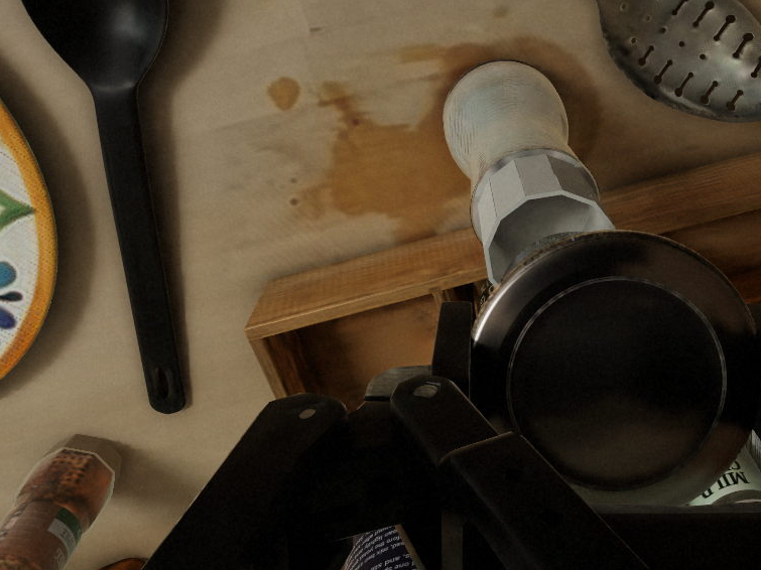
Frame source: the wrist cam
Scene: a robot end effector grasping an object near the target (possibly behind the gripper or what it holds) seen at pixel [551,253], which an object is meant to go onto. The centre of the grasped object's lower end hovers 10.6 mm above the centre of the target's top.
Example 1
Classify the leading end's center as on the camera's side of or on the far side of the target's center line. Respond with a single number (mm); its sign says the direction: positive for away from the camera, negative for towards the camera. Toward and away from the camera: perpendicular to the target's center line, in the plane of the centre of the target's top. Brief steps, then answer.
Leading end at (573, 309), target at (551, 253)
Gap along the axis ≈ 10.6 mm
Pushed straight on, it lands at (567, 292)
Its miss has a component of 41.3 px away from the camera
Scale that way ≈ 2.83 px/mm
Offset = 41.3 / 2.83 = 14.6 mm
=> 14.6
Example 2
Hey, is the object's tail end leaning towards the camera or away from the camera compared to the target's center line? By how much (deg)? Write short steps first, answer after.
If it were straight, the object would be seen about 33° from end-on
It's seen about 17° from end-on
Its tail end leans 33 - 17 = 16° towards the camera, so its leading end points away from the camera
=> towards, 16°
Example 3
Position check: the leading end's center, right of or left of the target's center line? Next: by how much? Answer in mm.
right, 0.7 mm
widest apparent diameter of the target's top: 135 px
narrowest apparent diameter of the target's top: 119 px
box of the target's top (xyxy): [484, 191, 617, 312]
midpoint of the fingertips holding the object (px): (593, 330)
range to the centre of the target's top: 20.8 cm
